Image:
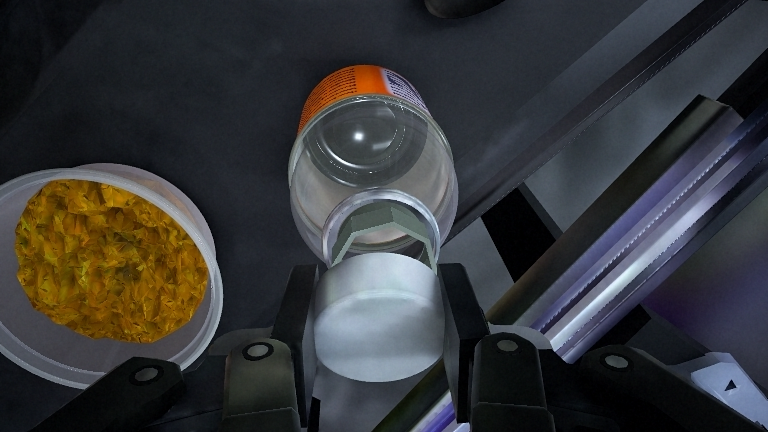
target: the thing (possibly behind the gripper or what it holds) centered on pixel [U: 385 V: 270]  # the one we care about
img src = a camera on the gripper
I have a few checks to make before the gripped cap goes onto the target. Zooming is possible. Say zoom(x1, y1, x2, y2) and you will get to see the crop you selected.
zoom(210, 160, 450, 400)
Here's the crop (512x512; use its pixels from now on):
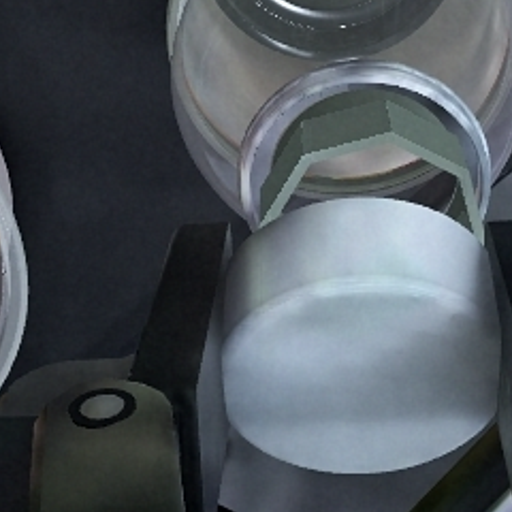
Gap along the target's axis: 8 mm
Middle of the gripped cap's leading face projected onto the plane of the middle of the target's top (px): (355,267)
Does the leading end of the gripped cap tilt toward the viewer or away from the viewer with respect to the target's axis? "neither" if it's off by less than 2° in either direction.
Toward
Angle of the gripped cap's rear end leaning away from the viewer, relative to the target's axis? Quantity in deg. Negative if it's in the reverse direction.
15
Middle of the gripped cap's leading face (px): (358,299)
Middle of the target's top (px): (374,235)
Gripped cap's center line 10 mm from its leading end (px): (363,364)
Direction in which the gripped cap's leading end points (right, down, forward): [-0.05, -0.63, 0.77]
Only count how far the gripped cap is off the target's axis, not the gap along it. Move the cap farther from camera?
No
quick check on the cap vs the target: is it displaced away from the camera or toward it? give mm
away from the camera, 4 mm
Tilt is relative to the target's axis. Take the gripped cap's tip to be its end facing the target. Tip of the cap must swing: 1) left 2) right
1
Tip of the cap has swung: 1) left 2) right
2
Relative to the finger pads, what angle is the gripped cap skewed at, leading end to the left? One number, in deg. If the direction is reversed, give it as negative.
1
